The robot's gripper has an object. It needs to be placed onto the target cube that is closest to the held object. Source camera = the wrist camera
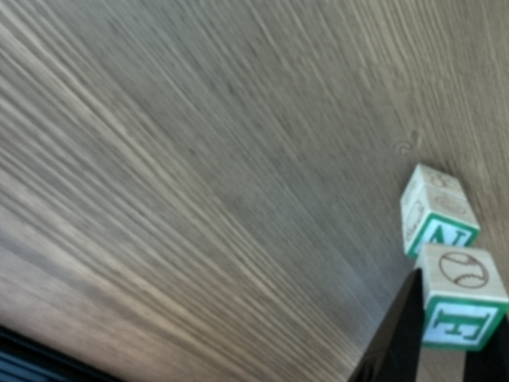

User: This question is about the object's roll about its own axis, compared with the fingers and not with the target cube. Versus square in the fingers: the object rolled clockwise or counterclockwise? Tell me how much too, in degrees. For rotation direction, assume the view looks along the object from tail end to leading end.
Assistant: 12 degrees counterclockwise
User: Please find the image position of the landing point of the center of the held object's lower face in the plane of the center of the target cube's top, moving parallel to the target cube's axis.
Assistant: (437, 237)
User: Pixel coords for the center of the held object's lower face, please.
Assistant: (446, 270)
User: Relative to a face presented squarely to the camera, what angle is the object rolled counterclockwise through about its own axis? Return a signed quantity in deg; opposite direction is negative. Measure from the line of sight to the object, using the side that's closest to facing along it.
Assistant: -27
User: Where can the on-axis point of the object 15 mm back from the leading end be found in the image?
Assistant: (452, 296)
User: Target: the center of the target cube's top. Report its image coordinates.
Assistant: (442, 243)
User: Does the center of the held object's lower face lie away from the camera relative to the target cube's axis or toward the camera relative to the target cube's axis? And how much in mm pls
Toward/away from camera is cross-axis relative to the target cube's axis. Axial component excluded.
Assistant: 5 mm toward
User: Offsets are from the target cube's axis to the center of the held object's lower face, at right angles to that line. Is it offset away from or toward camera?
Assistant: Toward
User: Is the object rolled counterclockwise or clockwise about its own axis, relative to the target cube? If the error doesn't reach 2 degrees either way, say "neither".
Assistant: Counterclockwise
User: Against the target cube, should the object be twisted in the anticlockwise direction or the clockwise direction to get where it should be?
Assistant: clockwise
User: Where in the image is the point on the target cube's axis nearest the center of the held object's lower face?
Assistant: (451, 277)
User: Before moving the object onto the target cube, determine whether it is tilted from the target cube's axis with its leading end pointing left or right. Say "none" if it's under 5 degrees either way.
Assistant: none
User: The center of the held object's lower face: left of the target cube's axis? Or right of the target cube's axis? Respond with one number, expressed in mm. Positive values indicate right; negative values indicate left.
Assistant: -2
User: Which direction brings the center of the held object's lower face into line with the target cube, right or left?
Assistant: Right
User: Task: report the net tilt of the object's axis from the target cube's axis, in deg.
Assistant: 1
